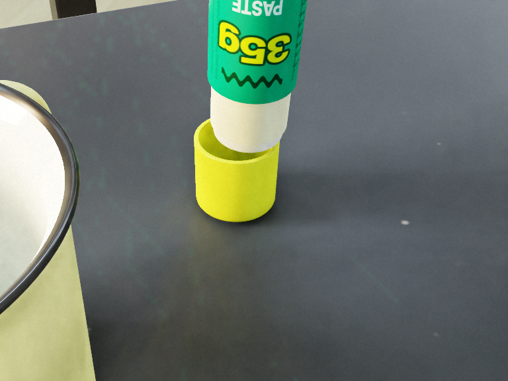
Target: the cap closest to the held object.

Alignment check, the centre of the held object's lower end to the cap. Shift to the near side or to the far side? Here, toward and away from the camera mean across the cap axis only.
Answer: near side
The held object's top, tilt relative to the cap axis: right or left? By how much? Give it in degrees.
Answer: right, 2 degrees
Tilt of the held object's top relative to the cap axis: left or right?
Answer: right
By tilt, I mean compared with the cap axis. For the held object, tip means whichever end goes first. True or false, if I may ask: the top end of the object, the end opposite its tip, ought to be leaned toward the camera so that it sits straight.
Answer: False
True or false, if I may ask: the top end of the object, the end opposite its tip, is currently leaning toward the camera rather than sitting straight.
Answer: True
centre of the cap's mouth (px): [236, 137]
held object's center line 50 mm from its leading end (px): [257, 5]
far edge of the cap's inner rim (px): [237, 115]
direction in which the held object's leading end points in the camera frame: [-0.06, 0.70, 0.71]
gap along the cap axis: 2.0 mm
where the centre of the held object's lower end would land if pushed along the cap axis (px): [247, 135]
